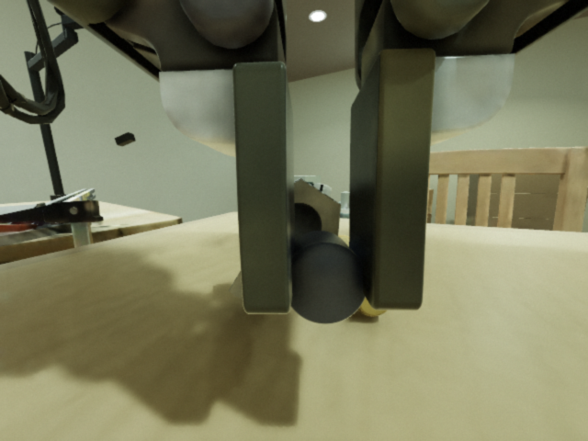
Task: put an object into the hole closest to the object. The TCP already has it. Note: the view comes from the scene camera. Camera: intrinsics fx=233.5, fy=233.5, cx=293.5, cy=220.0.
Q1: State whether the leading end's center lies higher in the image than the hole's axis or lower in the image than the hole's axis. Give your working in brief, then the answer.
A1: Leading end at [319, 262], hole at [298, 226]
Gap along the axis ≈ 27.8 mm
Pushed straight in, it lands at [312, 234]
Its miss has a component of 8.0 px toward the bottom of the picture
Scale that way ≈ 2.71 px/mm
Offset = 8.0 / 2.71 = 3.0 mm
So: lower

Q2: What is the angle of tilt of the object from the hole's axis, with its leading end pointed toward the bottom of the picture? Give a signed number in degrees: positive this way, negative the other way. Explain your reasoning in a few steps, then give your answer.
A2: Leading end at [319, 262]
10 mm back along its center line: [323, 276]
If it were straight, that would be at [323, 280]
The difference has a component of 4.2 px toward the top of the picture
At about 4.65 px/mm, that's 4.2 / 4.65 = 0.9 mm
Its back end leans asin(0.9 / 10) = 5° that way, so its leading end points toward the bottom of the picture
So: 5

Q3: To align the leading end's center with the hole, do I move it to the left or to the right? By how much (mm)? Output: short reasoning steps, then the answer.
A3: Leading end at [319, 262], hole at [298, 226]
Gap along the axis ≈ 27.8 mm
Pushed straight in, it lands at [312, 234]
Its miss has a component of 13.9 px to the right
Scale that way ≈ 2.79 px/mm
Offset = 13.9 / 2.79 = 5.0 mm
So: left, 5.0 mm
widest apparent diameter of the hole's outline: 47 px
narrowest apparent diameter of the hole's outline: 45 px
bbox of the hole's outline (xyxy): [275, 202, 321, 248]
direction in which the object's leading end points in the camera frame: [0.03, -0.10, 0.99]
